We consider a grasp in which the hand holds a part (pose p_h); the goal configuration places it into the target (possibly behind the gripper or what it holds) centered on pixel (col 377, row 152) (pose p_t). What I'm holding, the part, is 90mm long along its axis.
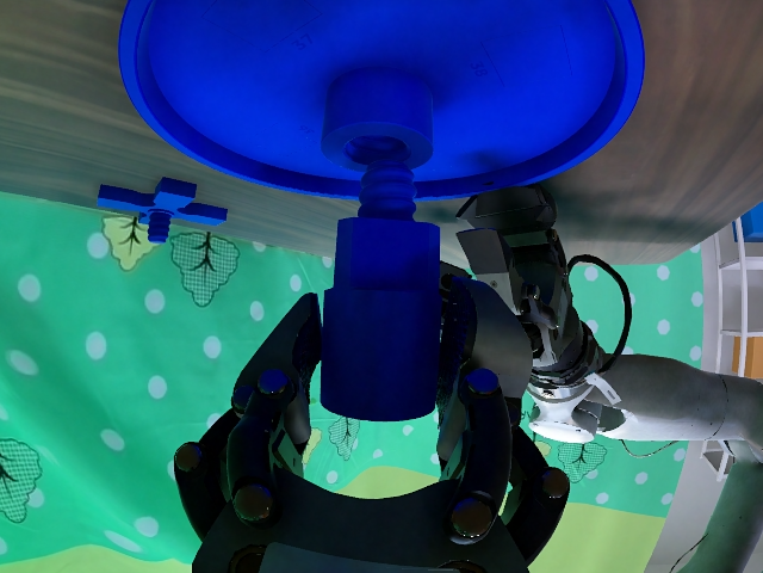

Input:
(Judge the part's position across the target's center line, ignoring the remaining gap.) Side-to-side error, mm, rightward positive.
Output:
4.7 mm
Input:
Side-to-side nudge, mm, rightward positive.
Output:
-4.7 mm
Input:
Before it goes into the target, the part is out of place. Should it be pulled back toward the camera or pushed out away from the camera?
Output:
Pulled back
